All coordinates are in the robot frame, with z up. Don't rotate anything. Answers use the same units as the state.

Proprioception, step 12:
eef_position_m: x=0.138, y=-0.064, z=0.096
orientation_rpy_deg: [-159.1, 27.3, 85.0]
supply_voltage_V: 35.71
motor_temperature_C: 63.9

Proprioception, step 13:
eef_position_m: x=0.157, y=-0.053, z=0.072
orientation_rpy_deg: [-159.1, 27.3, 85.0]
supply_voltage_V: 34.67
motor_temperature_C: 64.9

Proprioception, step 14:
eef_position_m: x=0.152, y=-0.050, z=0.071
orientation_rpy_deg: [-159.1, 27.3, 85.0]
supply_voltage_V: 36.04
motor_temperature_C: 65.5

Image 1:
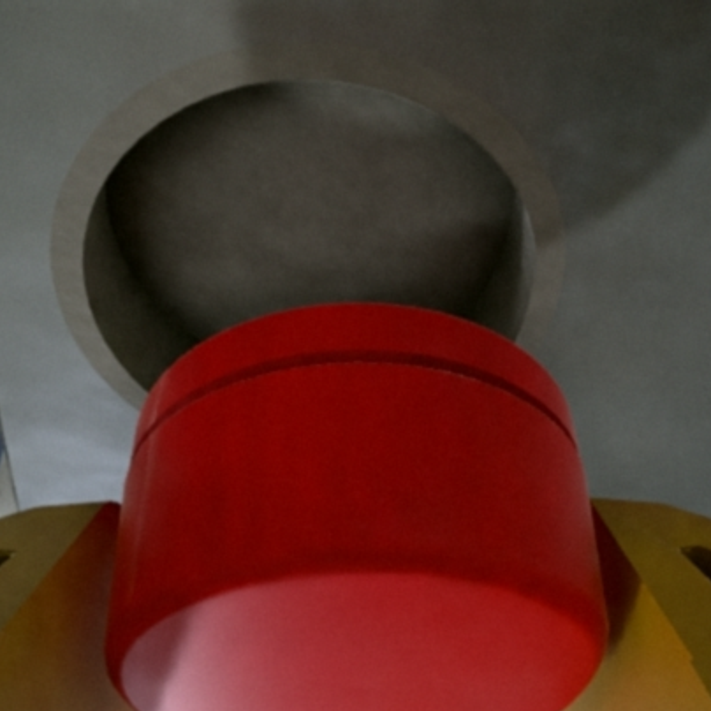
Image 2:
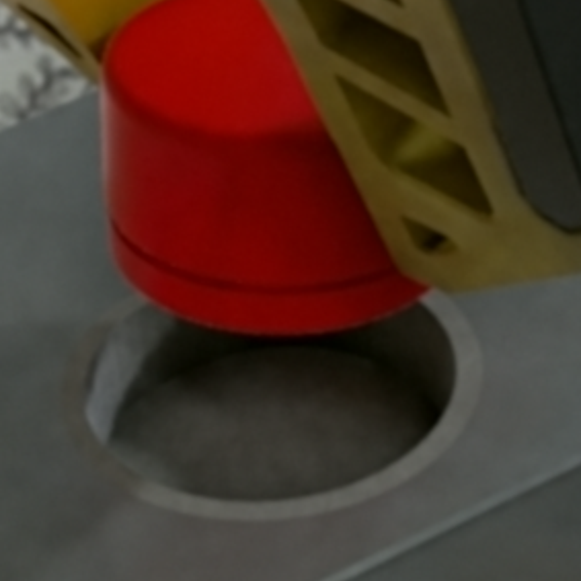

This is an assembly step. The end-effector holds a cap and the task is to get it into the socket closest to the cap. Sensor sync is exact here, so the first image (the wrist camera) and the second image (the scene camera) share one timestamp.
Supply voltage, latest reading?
36.04 V
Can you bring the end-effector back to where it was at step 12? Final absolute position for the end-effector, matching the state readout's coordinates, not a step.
x=0.138, y=-0.064, z=0.096
